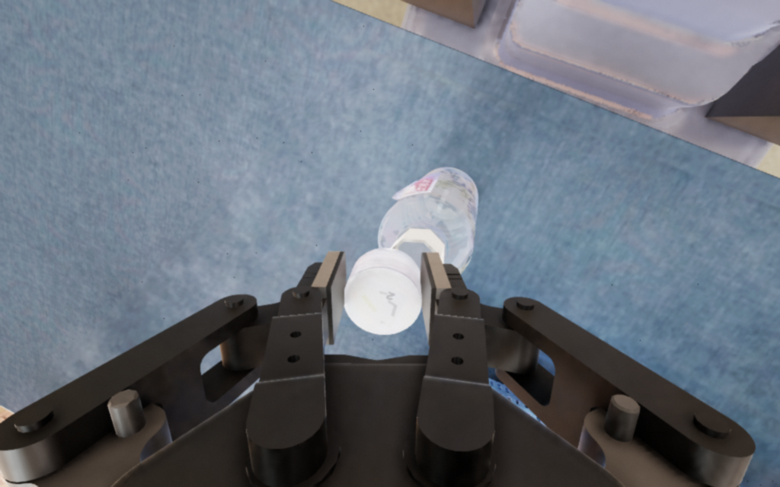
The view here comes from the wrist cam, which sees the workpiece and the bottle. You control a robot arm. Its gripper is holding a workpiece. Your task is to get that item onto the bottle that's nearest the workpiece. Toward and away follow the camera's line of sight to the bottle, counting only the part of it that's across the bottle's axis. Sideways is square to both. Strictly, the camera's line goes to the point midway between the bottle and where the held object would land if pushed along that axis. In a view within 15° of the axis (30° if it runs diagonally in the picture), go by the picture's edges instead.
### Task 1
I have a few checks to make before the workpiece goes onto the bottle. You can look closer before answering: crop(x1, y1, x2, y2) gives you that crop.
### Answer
crop(330, 190, 480, 340)
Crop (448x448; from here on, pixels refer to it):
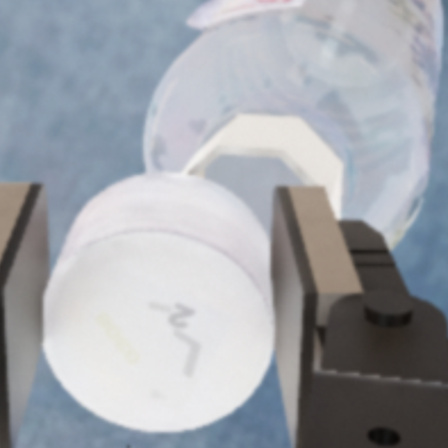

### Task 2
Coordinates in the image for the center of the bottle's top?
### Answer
(248, 223)

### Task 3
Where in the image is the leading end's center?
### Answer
(169, 266)

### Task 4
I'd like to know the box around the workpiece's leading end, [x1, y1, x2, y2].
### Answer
[66, 169, 274, 356]

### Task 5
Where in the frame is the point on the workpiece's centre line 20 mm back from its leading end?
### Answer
(156, 332)

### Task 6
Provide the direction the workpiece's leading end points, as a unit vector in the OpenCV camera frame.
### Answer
[0.08, -0.37, 0.92]

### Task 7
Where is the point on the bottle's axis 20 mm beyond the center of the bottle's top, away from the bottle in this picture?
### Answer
(223, 273)

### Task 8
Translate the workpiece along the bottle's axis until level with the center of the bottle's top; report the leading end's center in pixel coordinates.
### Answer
(182, 244)

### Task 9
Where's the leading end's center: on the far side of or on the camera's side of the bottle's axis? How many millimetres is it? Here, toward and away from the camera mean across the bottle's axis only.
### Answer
Far side, 9.1 mm

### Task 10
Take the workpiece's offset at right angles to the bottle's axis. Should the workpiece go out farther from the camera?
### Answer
No

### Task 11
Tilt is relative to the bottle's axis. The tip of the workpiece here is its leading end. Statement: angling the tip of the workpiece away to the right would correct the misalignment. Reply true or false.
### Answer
true

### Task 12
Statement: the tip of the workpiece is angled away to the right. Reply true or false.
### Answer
false
